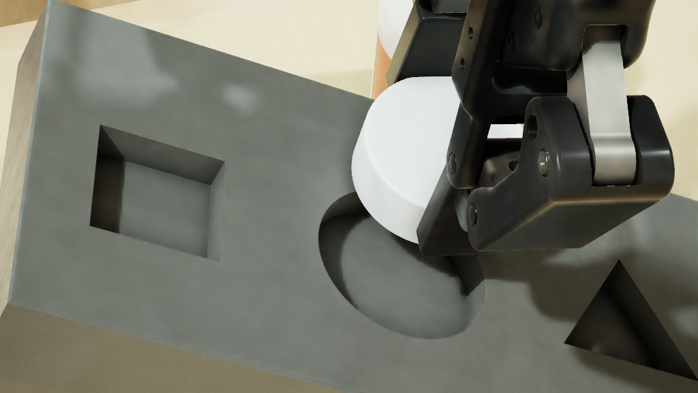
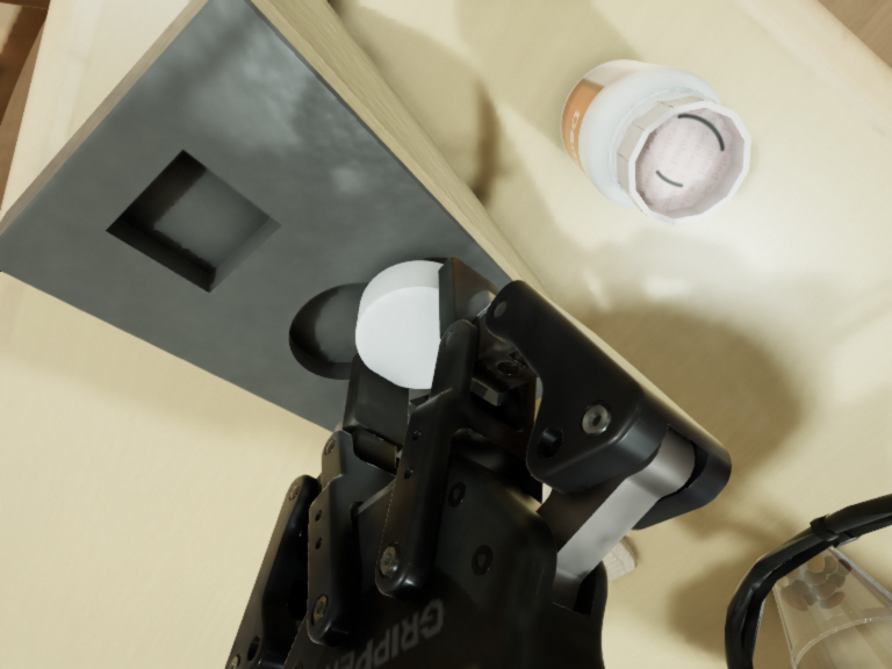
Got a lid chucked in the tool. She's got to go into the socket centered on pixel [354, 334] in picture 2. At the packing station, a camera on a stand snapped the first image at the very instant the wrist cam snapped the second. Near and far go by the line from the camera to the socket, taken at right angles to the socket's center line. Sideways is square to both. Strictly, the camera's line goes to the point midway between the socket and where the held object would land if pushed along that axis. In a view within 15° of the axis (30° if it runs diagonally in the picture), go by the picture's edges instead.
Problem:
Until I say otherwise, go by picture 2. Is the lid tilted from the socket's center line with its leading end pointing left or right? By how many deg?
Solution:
Right, 14.1 degrees
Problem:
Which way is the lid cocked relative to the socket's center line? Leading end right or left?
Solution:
Right
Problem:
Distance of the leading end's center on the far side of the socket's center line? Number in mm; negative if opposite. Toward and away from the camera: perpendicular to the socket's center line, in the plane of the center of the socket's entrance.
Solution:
-7
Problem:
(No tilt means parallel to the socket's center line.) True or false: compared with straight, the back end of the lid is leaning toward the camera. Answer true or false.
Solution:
true
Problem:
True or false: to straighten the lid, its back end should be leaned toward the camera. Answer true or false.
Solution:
false
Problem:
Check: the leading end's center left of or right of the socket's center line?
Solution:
Right
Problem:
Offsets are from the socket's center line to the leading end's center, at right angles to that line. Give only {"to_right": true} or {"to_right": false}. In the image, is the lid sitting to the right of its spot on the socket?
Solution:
{"to_right": true}
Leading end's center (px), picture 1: (432, 176)
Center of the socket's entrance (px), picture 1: (402, 262)
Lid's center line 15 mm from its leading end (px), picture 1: (445, 145)
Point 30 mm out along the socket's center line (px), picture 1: (454, 191)
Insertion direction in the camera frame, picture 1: [-0.41, 0.61, 0.68]
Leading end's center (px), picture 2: (421, 313)
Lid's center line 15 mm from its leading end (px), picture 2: (420, 339)
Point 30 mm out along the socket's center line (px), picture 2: (369, 392)
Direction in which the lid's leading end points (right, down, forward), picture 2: [-0.02, -0.61, 0.79]
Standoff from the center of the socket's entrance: 8 mm
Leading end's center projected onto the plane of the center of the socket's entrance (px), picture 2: (416, 300)
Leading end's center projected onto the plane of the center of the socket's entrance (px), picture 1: (420, 194)
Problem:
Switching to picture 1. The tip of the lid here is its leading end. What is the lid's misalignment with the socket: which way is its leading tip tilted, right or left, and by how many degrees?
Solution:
Right, 7.7 degrees
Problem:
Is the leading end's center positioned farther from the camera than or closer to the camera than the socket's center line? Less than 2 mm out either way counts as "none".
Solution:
Farther
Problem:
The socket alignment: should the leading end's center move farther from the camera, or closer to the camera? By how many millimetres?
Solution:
Closer, 26 mm
